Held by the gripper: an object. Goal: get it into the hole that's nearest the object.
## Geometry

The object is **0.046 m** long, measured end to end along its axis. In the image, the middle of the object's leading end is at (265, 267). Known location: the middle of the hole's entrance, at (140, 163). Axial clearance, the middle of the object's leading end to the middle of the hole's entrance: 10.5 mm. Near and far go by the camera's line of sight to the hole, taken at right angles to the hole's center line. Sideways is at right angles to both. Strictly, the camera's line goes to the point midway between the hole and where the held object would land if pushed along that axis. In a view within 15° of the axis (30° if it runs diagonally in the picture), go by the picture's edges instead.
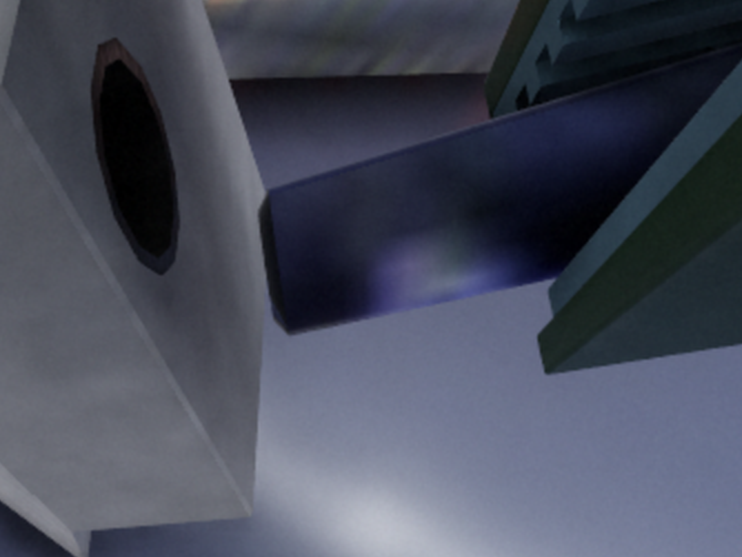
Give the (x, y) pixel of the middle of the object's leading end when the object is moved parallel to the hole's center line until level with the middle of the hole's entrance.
(152, 295)

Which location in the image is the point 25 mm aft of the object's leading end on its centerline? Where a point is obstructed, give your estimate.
(612, 178)

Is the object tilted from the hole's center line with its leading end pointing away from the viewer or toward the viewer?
Toward

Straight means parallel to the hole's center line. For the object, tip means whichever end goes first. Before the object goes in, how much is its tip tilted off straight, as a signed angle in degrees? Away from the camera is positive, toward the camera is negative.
-10°

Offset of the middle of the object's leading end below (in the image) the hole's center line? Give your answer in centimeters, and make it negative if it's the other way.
1.17
